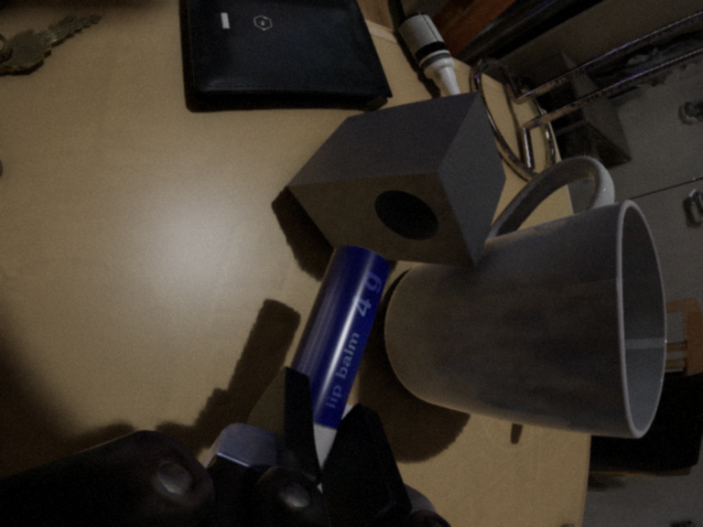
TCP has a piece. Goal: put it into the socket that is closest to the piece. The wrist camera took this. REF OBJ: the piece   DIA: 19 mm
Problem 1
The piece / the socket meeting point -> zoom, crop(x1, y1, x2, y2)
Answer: crop(170, 120, 520, 470)
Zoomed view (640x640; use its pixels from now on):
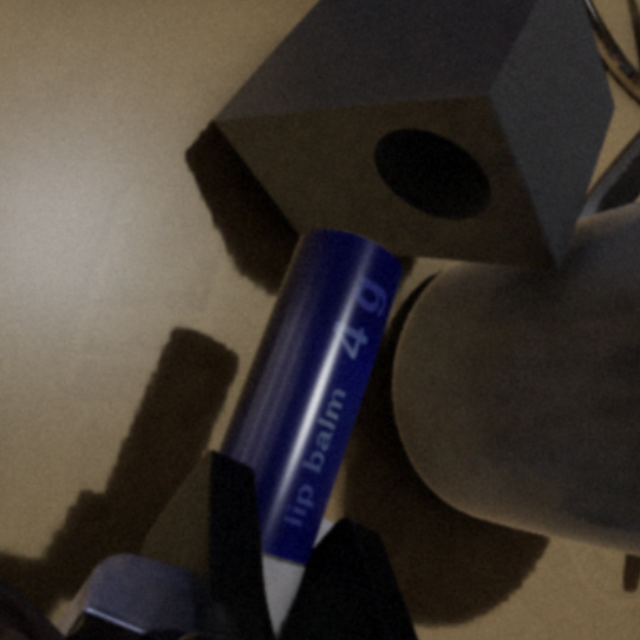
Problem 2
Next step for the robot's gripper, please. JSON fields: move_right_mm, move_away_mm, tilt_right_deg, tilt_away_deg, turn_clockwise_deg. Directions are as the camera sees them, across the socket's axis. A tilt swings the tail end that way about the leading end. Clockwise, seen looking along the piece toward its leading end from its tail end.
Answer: {"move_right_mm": 5.4, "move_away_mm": 1.1, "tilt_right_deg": -11, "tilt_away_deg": -2, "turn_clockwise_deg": 0}
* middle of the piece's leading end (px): x=350, y=256
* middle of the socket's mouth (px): x=431, y=176
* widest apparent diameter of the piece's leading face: 107 px
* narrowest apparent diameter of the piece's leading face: 45 px
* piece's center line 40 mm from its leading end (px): x=274, y=474
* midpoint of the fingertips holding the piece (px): x=260, y=535
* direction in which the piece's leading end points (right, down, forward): [0.31, -0.86, 0.41]
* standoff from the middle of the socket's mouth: 25 mm
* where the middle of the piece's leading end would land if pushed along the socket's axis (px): x=408, y=159
